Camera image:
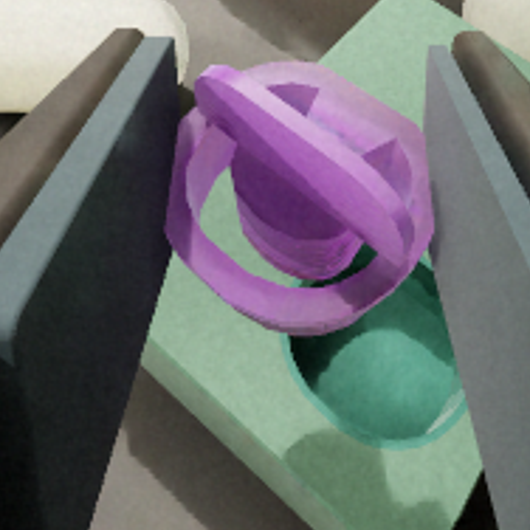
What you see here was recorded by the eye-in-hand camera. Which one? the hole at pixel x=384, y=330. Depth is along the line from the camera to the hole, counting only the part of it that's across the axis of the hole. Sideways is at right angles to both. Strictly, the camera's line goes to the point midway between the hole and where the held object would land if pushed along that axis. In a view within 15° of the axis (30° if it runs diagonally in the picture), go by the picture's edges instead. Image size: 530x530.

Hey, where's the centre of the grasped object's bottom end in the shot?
(300, 220)
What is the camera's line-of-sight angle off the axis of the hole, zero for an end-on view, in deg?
20
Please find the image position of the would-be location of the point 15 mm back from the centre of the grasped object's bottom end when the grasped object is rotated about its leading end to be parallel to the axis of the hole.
(318, 159)
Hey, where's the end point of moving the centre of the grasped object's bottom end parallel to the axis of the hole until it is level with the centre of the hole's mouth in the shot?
(273, 311)
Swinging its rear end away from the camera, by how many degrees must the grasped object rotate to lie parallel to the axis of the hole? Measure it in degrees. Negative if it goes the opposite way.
4
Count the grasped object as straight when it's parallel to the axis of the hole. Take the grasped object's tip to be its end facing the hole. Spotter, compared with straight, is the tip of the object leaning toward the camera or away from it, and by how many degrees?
Away from the camera, 4°
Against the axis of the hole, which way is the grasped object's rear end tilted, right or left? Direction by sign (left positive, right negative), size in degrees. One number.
6
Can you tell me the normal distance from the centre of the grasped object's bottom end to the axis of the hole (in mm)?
17.5
